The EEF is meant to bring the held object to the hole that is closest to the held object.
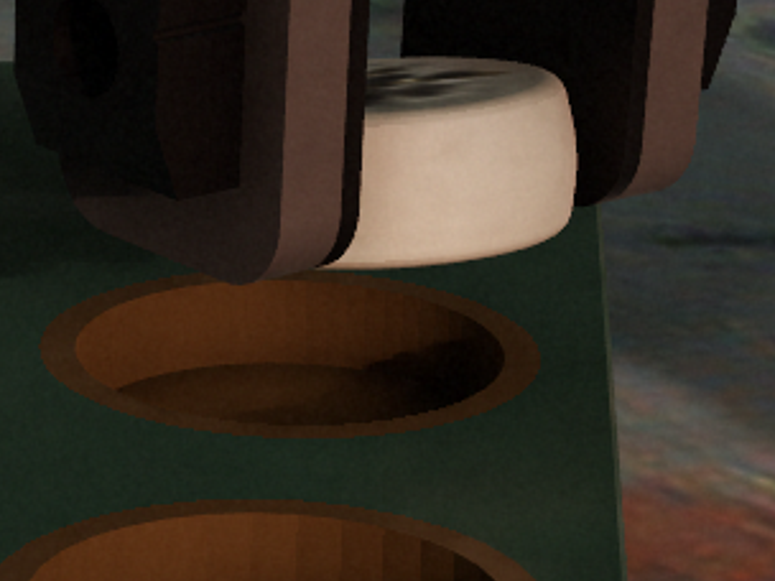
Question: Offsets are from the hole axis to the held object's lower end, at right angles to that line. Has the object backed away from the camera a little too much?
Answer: No
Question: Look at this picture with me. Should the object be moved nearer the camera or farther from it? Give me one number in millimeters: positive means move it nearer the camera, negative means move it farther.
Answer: -3 mm
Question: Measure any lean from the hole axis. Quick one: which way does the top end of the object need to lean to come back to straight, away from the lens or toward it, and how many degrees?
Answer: Toward the lens, 7°
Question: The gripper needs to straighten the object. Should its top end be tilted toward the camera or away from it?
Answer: toward
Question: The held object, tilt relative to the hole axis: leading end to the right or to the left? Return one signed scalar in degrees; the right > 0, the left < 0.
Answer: 5
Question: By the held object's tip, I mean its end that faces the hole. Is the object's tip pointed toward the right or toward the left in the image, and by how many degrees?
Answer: Toward the right, 5°
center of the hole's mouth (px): (290, 350)
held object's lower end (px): (390, 236)
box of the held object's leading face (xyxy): [208, 201, 571, 273]
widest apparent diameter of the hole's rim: 429 px
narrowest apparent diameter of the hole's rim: 144 px
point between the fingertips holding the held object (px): (382, 98)
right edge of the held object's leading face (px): (573, 226)
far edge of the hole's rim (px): (294, 280)
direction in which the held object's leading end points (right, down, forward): [0.06, 0.96, 0.28]
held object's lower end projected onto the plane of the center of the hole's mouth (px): (385, 370)
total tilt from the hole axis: 9 degrees
